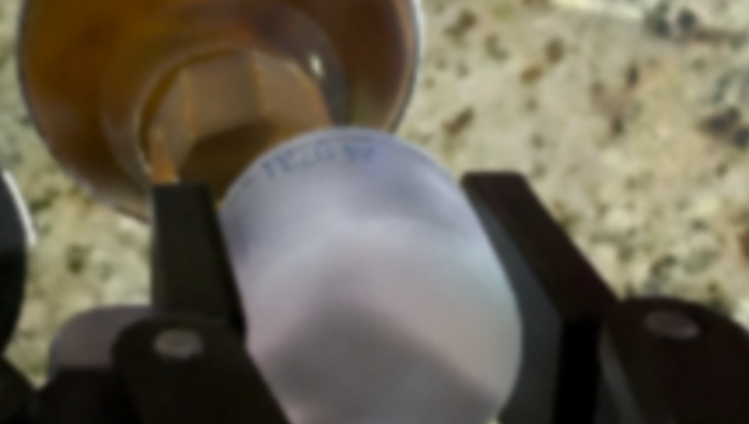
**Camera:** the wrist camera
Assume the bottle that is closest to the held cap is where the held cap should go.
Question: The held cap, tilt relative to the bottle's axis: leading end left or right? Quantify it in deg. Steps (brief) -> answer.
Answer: Leading end at [342, 250]
20 mm back along its center line: [365, 337]
If it were straight, that would be at [368, 339]
The difference has a component of 2.7 px left
At about 9.89 px/mm, that's 2.7 / 9.89 = 0.3 mm
Its back end leans asin(0.3 / 20) = 1° that way, so its leading end points right
Answer: Right, 1 deg
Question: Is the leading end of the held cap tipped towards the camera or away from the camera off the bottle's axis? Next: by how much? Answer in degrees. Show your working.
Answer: If it were straight, the held cap would be seen about 28° from end-on
It's seen about 27° from end-on
Its back end leans 28 - 27 = 1° towards the camera, so its leading end points away from the camera
Answer: Away, 1 deg
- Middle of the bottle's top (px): [254, 203]
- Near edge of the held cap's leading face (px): [316, 129]
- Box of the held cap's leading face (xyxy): [211, 126, 475, 366]
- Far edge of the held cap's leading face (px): [367, 364]
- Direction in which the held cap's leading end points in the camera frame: [0.04, -0.36, 0.93]
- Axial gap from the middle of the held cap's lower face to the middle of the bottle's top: 14.5 mm
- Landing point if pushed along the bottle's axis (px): [327, 198]
